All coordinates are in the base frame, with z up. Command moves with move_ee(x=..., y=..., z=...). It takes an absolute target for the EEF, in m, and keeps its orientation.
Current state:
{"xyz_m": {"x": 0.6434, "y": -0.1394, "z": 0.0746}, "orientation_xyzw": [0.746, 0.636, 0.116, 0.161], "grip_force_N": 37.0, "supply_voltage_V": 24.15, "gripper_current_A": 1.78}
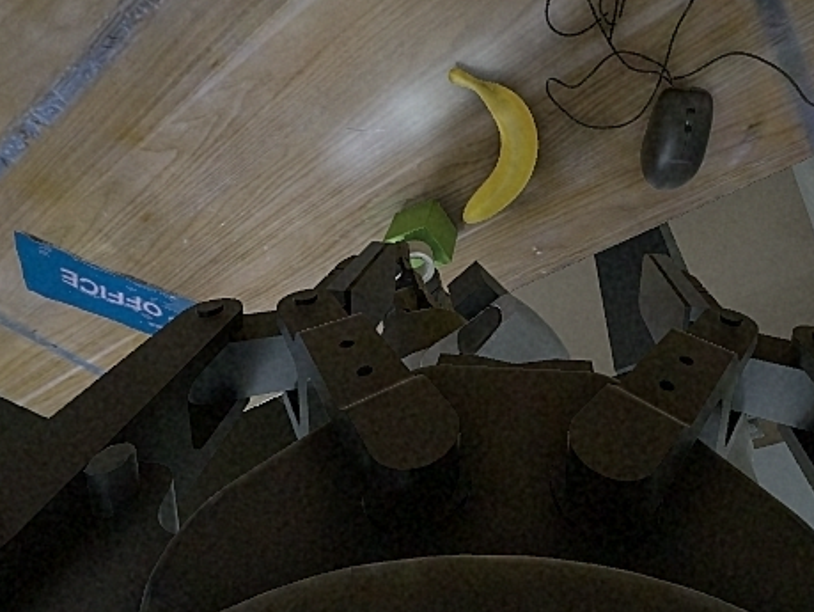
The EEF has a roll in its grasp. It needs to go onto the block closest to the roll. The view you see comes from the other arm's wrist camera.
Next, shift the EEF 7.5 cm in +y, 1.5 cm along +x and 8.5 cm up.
move_ee(x=0.6584, y=-0.0644, z=0.1596)
